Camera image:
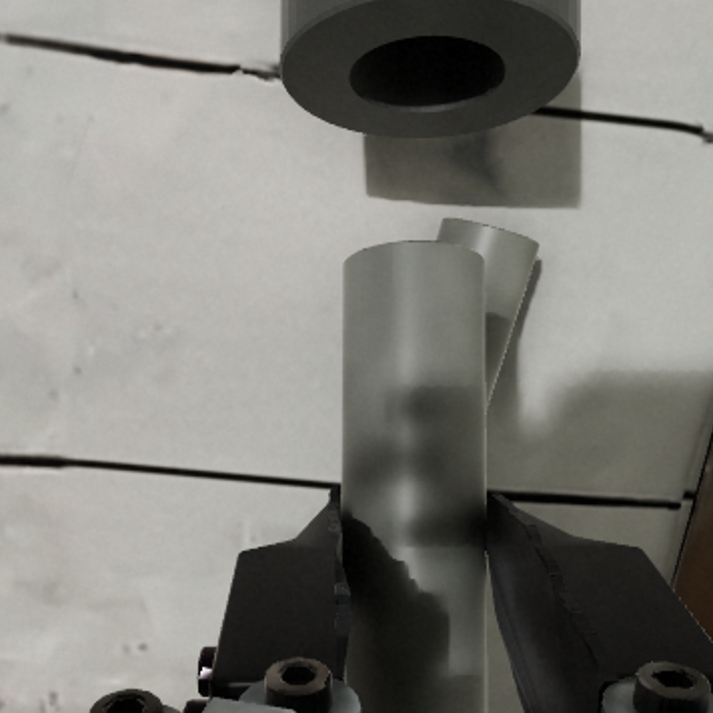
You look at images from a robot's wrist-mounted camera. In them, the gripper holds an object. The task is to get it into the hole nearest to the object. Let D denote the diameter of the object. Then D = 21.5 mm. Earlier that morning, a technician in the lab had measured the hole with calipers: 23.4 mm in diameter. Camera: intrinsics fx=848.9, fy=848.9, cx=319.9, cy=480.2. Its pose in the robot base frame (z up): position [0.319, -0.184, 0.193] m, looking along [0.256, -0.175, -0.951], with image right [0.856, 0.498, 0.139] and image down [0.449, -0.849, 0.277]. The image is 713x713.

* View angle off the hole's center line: 64°
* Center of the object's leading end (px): (413, 264)
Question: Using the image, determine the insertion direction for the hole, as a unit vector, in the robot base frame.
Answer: [-0.43, 0.85, -0.29]
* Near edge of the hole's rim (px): (427, 35)
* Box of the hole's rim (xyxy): [349, 35, 505, 112]
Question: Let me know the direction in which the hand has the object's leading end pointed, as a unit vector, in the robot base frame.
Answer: [-0.42, 0.84, -0.34]
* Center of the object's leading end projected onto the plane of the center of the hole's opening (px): (415, 84)
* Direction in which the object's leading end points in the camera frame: [0.01, -1.00, 0.07]
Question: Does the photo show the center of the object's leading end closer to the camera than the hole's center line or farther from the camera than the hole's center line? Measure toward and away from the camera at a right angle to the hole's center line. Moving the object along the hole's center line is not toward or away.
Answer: Farther
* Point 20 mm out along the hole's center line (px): (424, 209)
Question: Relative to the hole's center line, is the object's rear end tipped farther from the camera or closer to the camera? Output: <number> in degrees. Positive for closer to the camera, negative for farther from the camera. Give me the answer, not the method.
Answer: +3
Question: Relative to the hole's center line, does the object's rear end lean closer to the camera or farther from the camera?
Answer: Closer
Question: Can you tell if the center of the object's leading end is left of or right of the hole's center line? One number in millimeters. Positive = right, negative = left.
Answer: -1.7
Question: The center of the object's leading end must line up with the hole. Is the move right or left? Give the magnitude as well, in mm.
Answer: Right, 1.7 mm
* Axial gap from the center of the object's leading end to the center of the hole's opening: 27.8 mm
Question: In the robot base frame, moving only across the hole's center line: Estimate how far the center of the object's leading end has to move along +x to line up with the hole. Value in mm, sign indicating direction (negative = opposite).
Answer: +0.7
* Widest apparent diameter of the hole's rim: 157 px
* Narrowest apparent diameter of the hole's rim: 76 px
